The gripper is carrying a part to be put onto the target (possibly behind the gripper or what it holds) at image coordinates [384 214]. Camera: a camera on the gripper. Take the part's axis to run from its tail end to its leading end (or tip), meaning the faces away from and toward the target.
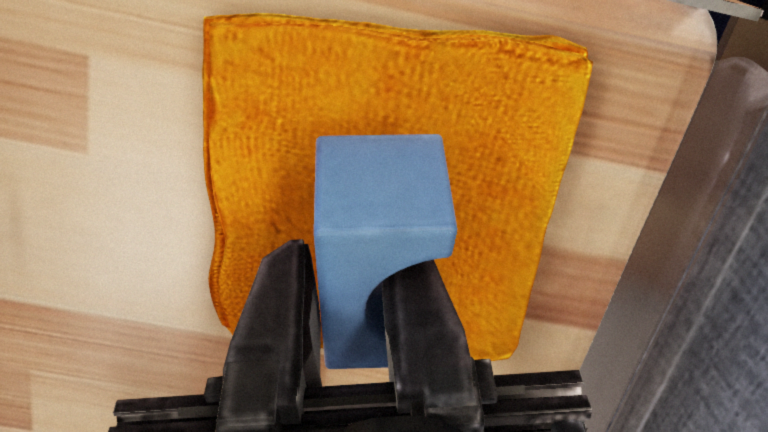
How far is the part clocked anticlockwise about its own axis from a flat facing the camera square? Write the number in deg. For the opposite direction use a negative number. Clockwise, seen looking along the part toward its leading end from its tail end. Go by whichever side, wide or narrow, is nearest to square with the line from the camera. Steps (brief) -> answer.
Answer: Across its leading end, its midline runs from x=319, y=215 to x=433, y=214
Square to the camera, that would run from x=320, y=218 to x=433, y=211
So it's rolled about 4° clockwise
So: -4
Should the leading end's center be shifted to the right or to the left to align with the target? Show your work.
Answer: Leading end at x=376, y=215, target at x=384, y=214
Gap along the axis ≈ 17.0 mm
Pushed straight on, it lands at x=377, y=188
Its miss has a component of 7.5 px to the left
Scale that way ≈ 3.41 px/mm
Offset = 7.5 / 3.41 = 2.2 mm
So: right
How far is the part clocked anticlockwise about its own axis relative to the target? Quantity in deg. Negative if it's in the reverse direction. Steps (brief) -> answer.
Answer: Across its leading end, its midline runs from x=319, y=215 to x=433, y=214
Matched to the target, that would run from x=319, y=213 to x=432, y=216
So it's rolled about 4° anticlockwise
So: 4
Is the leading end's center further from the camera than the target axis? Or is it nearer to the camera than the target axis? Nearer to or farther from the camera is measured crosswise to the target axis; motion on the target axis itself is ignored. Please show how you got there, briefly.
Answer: Leading end at x=376, y=215, target at x=384, y=214
Gap along the axis ≈ 17.0 mm
Pushed straight on, it lands at x=377, y=188
Its miss has a component of 25.6 px nearer to the camera
Scale that way ≈ 3.07 px/mm
Offset = 25.6 / 3.07 = 8.3 mm
So: nearer
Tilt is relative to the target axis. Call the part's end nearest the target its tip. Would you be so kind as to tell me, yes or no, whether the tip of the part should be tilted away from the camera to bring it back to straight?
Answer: Yes
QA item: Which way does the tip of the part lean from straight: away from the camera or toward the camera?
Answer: The tip leans 23° toward the camera.
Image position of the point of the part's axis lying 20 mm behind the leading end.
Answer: x=380, y=276
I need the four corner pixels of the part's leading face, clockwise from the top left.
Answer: x=315, y=132, x=445, y=132, x=423, y=277, x=323, y=279
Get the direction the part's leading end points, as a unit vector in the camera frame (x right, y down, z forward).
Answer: [-0.05, -0.76, 0.65]
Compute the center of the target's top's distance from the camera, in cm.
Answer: 19.2 cm
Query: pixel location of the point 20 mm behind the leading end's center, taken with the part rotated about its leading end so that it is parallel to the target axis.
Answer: x=376, y=252
